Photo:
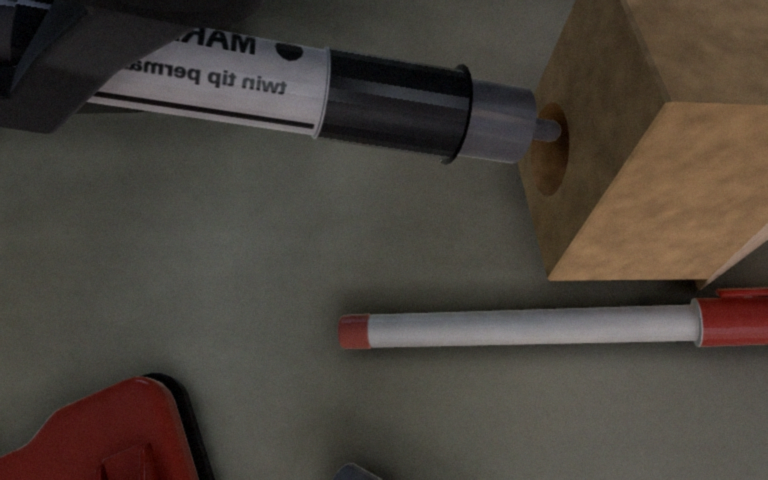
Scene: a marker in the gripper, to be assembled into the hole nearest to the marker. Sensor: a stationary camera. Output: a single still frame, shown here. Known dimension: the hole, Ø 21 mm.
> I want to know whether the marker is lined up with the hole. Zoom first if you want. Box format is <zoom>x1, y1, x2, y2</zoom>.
<zoom>270, 0, 730, 460</zoom>
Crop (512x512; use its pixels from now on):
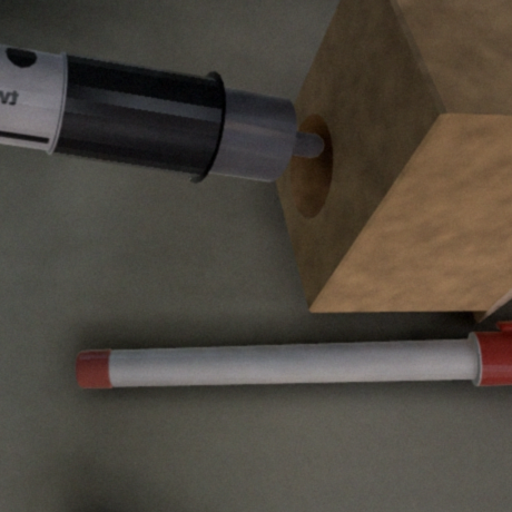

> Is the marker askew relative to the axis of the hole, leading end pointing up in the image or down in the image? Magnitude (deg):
6.7 degrees down

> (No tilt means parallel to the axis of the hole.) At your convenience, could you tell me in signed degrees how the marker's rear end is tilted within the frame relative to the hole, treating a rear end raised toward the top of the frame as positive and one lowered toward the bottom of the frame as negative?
+6.7°

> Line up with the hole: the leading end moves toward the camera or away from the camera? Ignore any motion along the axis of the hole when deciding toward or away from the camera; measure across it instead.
Away

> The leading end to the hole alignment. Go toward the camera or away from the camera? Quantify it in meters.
0.0108 m away

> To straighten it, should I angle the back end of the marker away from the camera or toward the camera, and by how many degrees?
Away from the camera, 4.7 degrees

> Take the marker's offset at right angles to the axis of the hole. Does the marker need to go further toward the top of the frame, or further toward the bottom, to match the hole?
Further toward the bottom

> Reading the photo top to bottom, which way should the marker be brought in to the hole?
Toward the bottom
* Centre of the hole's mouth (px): [310, 166]
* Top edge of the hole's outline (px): [313, 113]
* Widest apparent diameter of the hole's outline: 105 px
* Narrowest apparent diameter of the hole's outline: 42 px
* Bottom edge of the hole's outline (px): [307, 218]
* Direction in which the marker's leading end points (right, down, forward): [0.96, 0.10, 0.27]
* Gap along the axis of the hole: 0.0025 m
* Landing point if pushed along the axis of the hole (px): [335, 147]
